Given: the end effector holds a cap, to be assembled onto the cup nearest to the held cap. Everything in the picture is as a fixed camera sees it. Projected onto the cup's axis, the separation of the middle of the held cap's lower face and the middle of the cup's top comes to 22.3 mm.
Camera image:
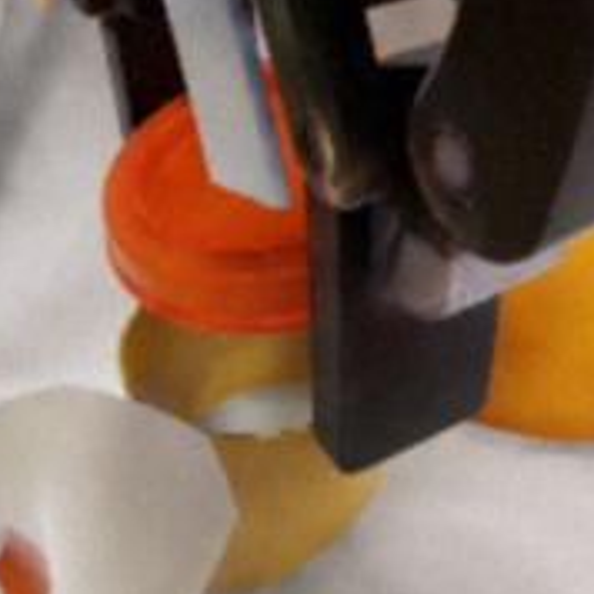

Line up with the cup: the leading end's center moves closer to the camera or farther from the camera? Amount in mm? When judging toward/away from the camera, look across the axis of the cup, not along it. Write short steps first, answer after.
Leading end at (294, 193), cup at (265, 327)
Gap along the axis ≈ 22.3 mm
Pushed straight on, it lands at (312, 327)
Its miss has a component of 6.8 px closer to the camera
Scale that way ≈ 4.17 px/mm
Offset = 6.8 / 4.17 = 1.6 mm
Answer: 1.6 mm farther
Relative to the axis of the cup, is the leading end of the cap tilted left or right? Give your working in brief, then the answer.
Leading end at (294, 193)
10 mm back along its center line: (276, 129)
If it were straight, that would be at (284, 125)
The difference has a component of 8.3 px left
At about 7.85 px/mm, that's 8.3 / 7.85 = 1.1 mm
Its back end leans asin(1.1 / 10) = 6° that way, so its leading end points right
Answer: Right
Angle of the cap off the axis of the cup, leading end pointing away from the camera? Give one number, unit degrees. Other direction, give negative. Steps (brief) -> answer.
Leading end at (294, 193)
10 mm back along its center line: (276, 129)
If it were straight, that would be at (284, 125)
The difference has a component of 2.7 px closer to the camera
At about 3.4 px/mm, that's 2.7 / 3.4 = 0.8 mm
Its back end leans asin(0.8 / 10) = 5° that way, so its leading end points farther from the camera
Answer: 5
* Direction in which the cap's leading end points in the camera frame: [0.35, 0.77, 0.53]
